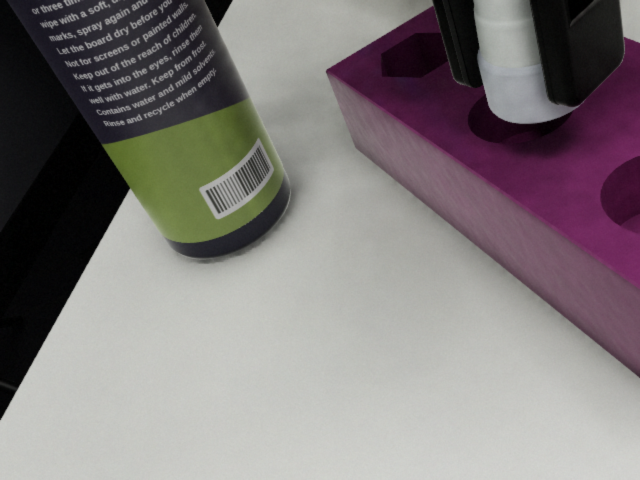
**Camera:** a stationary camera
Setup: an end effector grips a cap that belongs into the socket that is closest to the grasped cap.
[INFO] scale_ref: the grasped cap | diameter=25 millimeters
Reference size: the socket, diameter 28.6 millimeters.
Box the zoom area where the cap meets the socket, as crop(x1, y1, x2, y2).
crop(310, 0, 640, 330)
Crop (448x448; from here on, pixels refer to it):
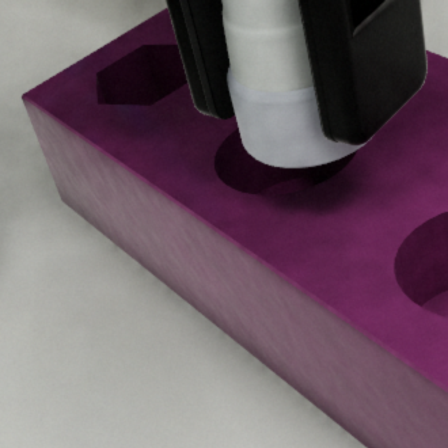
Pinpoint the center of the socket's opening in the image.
(285, 149)
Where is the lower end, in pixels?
(311, 125)
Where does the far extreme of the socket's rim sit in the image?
(278, 110)
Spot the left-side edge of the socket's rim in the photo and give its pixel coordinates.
(214, 165)
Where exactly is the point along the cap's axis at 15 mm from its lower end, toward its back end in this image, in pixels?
(297, 54)
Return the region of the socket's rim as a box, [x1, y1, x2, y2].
[214, 107, 360, 194]
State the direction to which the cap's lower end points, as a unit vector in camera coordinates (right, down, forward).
[0.34, 0.70, 0.63]
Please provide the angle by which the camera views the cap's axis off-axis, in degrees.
55.7
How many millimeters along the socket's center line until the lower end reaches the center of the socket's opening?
13.9 mm
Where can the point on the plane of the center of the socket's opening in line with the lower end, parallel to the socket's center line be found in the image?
(323, 186)
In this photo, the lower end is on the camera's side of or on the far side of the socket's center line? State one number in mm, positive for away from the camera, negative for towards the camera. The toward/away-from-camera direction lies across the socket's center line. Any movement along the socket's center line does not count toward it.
-14.4
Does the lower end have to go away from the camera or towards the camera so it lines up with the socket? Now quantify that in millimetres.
14.4 mm away
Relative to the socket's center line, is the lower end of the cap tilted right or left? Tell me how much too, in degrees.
0.6° right
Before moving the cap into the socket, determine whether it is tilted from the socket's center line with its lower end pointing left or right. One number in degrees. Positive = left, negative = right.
-0.6
